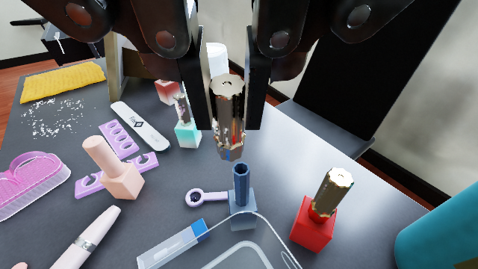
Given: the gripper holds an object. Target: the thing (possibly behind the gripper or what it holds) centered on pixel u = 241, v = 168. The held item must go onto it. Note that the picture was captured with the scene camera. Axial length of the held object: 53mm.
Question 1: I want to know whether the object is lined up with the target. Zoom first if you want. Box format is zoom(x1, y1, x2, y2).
zoom(150, 80, 280, 210)
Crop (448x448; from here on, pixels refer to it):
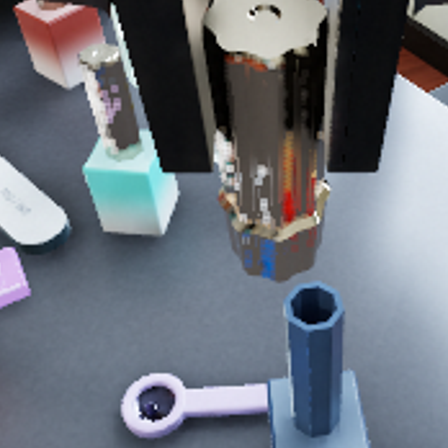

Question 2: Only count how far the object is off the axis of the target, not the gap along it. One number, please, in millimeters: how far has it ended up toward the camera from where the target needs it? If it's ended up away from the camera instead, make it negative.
+5 mm

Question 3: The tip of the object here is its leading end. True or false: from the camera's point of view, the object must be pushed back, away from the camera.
True

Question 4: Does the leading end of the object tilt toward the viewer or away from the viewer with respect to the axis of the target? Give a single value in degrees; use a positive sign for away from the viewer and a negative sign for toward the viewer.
+11
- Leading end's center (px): (276, 241)
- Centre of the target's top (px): (313, 305)
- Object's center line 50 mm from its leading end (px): (266, 35)
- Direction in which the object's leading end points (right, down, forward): [-0.01, 0.58, 0.82]
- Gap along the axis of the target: 27 mm
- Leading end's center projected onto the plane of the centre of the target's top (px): (283, 324)
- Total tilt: 11°
